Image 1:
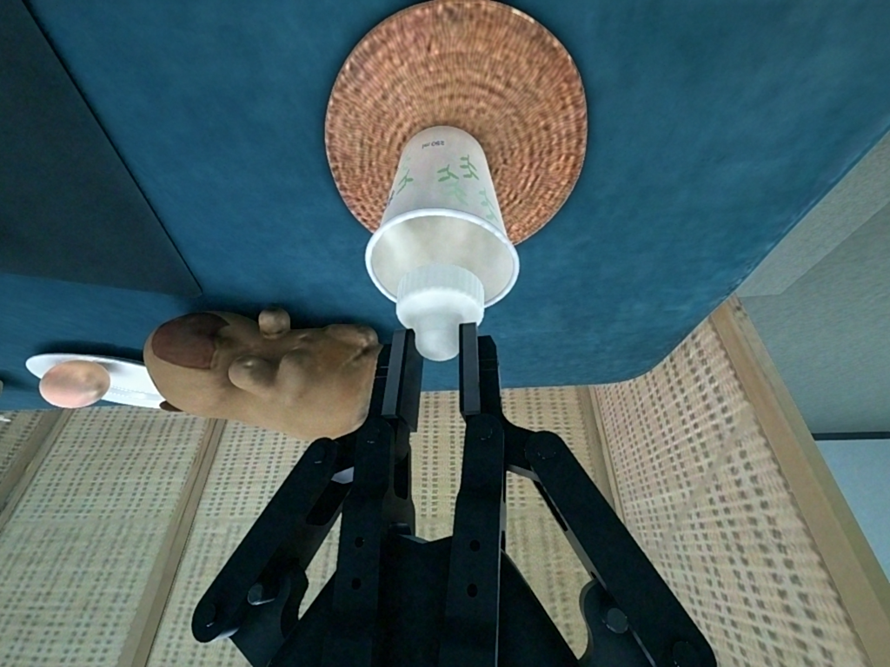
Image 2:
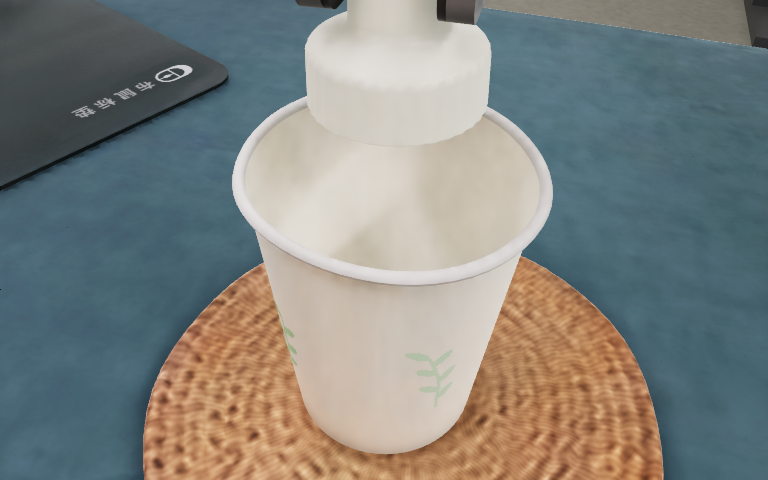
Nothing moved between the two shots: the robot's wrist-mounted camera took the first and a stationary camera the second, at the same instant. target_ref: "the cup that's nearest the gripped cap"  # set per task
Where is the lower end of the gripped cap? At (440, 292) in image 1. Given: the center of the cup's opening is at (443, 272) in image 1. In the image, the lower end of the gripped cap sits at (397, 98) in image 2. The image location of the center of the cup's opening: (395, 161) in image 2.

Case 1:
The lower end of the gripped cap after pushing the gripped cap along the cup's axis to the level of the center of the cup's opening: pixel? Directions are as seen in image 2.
(395, 153)
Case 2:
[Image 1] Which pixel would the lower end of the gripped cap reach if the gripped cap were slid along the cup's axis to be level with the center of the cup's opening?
(441, 268)
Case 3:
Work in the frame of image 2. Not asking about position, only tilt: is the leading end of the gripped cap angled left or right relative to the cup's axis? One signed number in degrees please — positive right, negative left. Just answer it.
1
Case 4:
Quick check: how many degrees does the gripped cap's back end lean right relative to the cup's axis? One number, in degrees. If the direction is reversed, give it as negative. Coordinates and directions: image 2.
-1
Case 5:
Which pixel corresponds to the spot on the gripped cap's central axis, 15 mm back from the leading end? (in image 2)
(397, 31)
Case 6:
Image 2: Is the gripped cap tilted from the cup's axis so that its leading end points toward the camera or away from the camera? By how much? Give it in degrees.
Toward, 1°
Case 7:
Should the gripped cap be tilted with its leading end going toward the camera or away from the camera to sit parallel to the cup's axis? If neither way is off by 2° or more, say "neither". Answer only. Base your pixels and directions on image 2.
neither
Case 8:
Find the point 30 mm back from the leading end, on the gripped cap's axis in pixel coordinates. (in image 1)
(438, 350)
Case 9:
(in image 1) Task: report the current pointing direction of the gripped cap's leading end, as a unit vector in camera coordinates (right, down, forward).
[0.03, -0.85, 0.52]
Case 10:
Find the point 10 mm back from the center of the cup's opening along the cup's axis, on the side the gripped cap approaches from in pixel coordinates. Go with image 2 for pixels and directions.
(396, 123)
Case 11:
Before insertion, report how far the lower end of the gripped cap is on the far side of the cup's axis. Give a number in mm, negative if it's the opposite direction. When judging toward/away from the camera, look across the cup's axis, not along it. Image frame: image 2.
3
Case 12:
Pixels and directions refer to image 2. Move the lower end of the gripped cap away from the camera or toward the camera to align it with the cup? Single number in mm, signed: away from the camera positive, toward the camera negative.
-3
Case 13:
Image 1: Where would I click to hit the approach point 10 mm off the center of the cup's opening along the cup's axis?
(443, 289)
